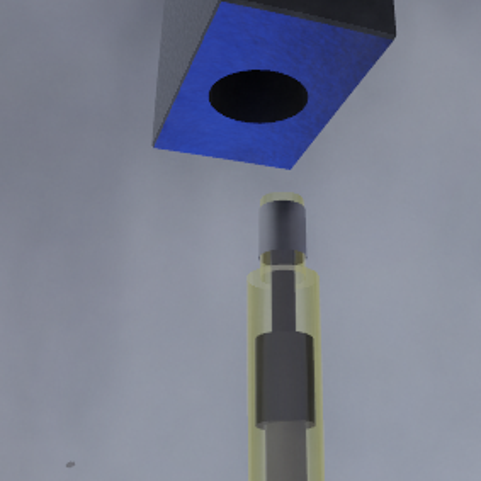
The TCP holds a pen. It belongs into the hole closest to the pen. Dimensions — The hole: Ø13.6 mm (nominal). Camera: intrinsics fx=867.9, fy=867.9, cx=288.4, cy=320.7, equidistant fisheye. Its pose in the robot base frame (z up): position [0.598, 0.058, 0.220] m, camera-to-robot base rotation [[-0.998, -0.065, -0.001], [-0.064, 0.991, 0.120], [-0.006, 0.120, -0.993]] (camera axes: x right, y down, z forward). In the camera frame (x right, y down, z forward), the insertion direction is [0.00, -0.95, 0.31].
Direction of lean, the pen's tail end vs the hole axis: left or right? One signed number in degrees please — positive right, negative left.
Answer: 1
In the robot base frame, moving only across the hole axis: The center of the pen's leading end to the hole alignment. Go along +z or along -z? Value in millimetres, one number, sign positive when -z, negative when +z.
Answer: -6.0
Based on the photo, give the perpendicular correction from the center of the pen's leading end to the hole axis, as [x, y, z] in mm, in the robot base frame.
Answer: [3.3, -2.6, 6.0]
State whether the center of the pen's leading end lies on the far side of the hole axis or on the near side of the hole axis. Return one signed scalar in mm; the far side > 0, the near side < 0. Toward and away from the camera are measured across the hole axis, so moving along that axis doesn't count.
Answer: 6.5
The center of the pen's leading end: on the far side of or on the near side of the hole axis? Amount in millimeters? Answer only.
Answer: 6.5 mm to the far side
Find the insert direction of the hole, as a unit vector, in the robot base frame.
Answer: [0.06, -0.90, -0.42]
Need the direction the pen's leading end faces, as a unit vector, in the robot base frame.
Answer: [0.08, -0.90, -0.42]
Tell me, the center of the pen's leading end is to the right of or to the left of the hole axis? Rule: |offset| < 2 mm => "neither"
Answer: right
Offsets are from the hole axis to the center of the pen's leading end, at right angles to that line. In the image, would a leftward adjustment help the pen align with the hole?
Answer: Yes
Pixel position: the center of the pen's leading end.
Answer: (281, 201)
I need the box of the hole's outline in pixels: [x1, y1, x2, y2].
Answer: [208, 69, 308, 123]
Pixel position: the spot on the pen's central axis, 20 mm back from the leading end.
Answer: (284, 341)
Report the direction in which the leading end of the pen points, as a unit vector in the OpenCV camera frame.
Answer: [-0.02, -0.95, 0.31]
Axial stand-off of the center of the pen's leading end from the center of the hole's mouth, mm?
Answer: 12.6 mm
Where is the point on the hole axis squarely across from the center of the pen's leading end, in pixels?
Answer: (256, 179)
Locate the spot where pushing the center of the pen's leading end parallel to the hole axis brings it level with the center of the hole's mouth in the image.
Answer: (281, 122)
